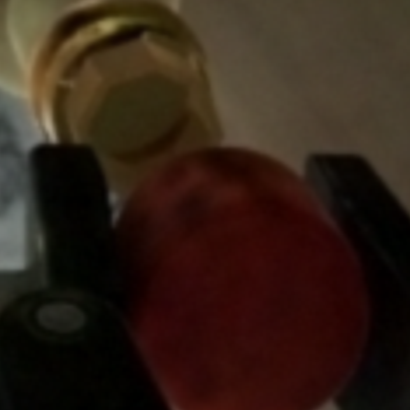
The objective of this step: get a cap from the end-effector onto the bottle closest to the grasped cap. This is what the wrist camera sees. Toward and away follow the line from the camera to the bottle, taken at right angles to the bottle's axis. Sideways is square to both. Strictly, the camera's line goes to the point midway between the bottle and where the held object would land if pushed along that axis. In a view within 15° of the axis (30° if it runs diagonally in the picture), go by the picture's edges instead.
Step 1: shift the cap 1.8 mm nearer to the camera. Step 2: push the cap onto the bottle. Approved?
Yes. It's already straight, so go ahead.
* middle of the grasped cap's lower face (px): (219, 256)
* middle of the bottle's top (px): (149, 133)
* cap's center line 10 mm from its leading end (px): (244, 303)
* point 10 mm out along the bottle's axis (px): (166, 162)
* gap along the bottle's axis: 32.9 mm
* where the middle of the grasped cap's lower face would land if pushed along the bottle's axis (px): (155, 144)
